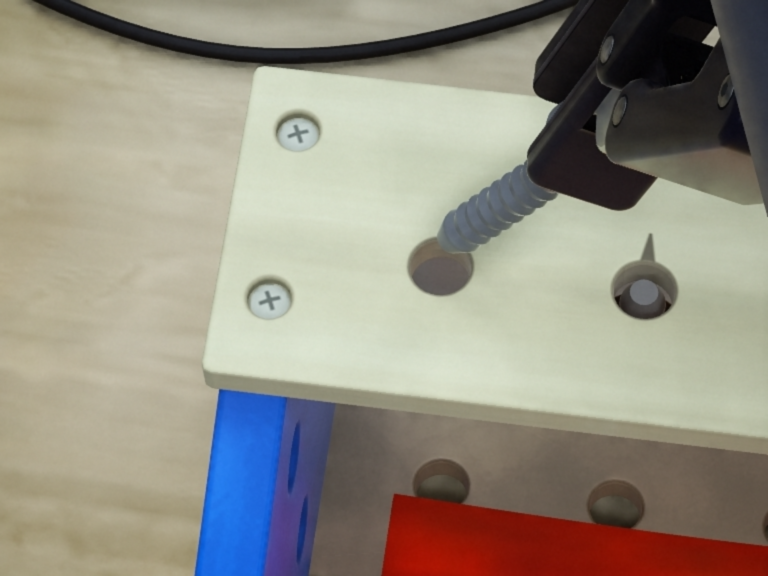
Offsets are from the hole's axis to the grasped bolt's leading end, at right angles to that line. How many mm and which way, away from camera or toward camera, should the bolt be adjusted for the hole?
2.4 mm toward the camera.
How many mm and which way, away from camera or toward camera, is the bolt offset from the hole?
2.4 mm away from the camera.
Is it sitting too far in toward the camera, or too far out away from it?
Too far out away from it
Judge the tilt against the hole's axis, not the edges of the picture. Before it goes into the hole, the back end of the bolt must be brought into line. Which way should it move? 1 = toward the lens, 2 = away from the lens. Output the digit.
1
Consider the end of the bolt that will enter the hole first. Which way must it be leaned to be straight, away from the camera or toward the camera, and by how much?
Away from the camera, 4°
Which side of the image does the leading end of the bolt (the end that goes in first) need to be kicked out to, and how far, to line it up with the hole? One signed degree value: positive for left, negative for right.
-38°
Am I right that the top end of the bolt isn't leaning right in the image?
No
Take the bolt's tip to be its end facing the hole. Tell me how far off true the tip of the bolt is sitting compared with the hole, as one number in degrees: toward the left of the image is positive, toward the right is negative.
38°
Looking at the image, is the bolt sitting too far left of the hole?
No
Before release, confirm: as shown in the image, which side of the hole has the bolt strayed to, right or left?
Right
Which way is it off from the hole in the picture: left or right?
Right
